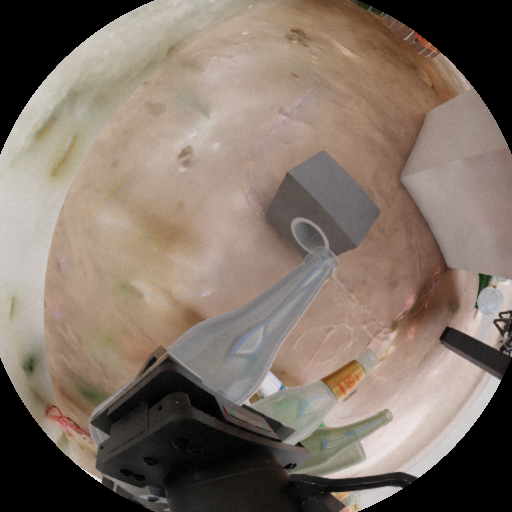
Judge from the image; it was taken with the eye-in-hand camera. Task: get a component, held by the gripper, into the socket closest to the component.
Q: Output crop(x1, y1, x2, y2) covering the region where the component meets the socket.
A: crop(240, 190, 380, 330)
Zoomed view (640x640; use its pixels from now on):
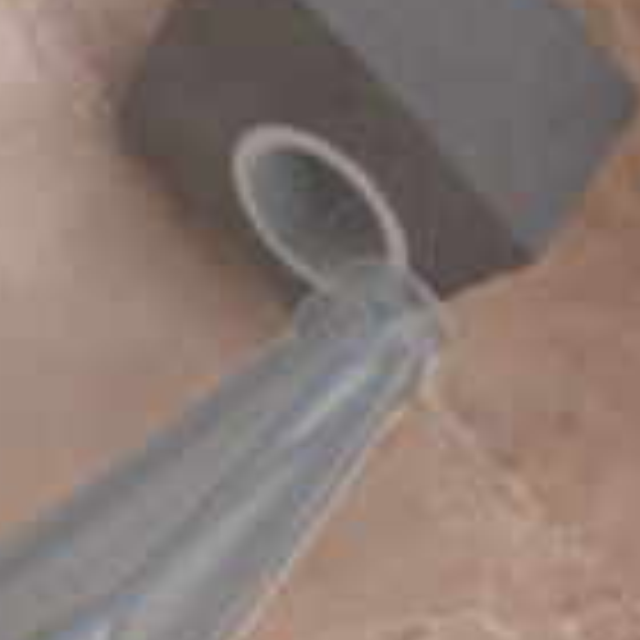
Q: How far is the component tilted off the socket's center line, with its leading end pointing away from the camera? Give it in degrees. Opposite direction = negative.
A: 0
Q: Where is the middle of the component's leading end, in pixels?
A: [399, 306]
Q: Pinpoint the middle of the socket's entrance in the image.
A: [316, 218]
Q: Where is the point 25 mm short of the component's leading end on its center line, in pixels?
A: [323, 391]
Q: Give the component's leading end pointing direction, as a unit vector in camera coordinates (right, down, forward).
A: [0.72, -0.63, 0.29]
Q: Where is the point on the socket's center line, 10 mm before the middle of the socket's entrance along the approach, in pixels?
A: [286, 249]
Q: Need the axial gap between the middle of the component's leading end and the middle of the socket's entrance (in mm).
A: 0.1 mm
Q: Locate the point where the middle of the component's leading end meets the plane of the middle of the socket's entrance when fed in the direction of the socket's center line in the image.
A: [399, 306]
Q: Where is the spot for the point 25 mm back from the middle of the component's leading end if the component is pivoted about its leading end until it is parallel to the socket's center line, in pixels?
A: [324, 391]
